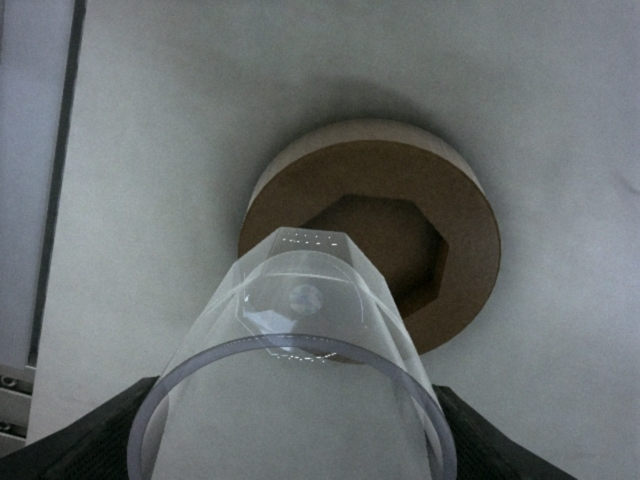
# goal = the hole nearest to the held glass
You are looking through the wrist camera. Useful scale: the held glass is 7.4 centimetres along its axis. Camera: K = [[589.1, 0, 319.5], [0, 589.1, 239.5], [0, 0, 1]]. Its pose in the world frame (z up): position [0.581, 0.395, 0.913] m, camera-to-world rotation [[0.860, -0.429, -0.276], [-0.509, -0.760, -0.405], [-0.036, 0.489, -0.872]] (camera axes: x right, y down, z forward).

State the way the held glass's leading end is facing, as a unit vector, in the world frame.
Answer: [-0.07, -0.09, -0.99]

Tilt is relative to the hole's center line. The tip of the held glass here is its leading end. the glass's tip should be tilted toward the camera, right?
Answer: yes

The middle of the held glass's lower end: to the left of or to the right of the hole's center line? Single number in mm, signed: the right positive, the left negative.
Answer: -19.4

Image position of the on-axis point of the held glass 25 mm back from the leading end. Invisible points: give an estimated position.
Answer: (302, 341)

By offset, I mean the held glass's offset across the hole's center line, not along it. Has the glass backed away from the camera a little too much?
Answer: Yes

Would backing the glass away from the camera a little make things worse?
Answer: Yes

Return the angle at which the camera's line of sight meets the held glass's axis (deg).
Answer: 28

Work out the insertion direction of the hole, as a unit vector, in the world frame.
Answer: [0.00, 0.00, -1.00]

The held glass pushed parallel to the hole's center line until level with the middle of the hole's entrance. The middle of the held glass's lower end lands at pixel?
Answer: (308, 276)

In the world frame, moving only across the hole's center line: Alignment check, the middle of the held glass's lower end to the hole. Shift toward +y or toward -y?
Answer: -y

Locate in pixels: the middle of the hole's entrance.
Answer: (368, 265)

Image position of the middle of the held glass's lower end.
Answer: (306, 297)

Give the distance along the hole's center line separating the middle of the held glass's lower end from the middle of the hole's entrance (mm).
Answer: 11.9
